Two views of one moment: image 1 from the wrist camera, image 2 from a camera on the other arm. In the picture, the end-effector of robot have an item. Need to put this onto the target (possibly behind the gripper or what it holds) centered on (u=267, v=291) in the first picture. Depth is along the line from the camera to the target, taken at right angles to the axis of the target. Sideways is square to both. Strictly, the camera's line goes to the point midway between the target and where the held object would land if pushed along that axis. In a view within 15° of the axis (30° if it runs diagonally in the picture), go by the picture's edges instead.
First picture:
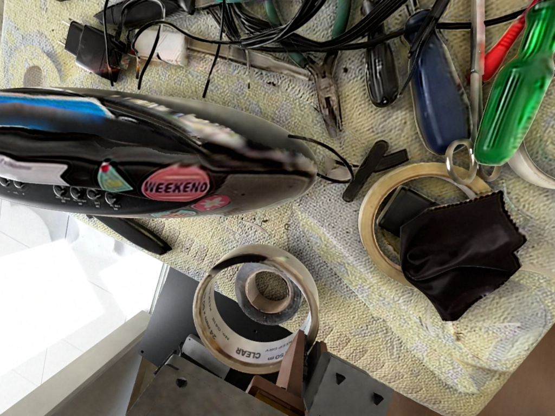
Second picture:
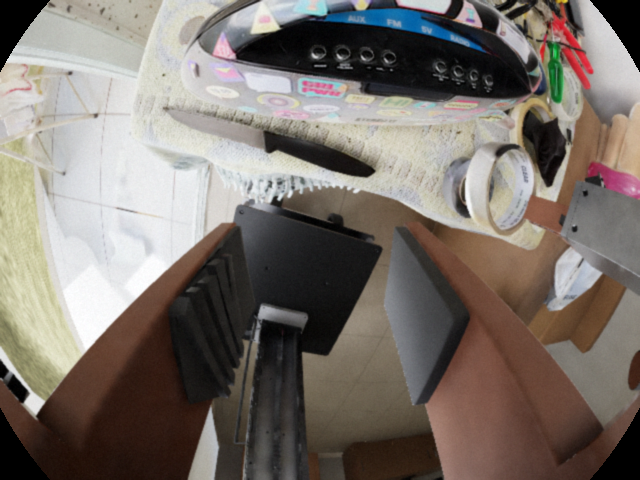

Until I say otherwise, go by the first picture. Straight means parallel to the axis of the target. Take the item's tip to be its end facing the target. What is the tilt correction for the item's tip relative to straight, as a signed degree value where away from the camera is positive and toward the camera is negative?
-5°
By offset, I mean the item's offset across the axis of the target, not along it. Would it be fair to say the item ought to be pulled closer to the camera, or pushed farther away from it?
pushed
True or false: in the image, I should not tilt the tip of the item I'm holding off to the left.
True
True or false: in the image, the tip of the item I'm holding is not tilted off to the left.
False
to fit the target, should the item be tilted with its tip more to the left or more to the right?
right
